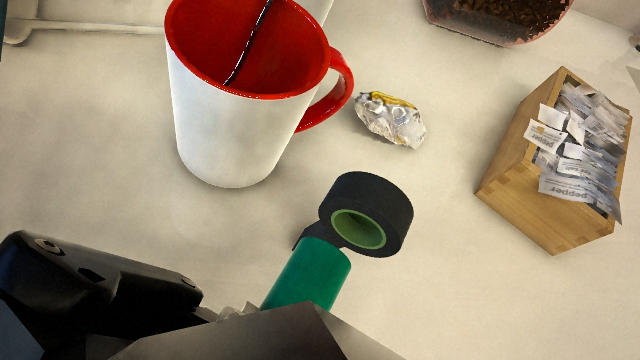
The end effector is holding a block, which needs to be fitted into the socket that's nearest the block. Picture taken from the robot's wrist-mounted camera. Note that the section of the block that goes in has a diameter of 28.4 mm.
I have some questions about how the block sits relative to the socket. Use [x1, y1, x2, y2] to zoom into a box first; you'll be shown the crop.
[250, 140, 440, 330]
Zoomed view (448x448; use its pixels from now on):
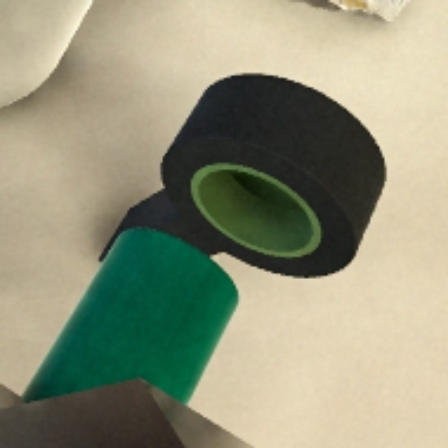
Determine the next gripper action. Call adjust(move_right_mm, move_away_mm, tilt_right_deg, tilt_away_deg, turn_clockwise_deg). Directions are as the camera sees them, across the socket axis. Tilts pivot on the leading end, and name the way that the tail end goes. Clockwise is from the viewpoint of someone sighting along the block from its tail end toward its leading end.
adjust(8.7, 11.9, 0, -3, 0)
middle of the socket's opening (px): (254, 212)
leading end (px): (179, 268)
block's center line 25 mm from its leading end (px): (119, 373)
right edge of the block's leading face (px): (239, 302)
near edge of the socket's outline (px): (271, 182)
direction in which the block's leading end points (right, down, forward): [0.47, -0.72, 0.52]
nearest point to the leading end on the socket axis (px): (203, 309)
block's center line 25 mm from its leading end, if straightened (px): (121, 372)
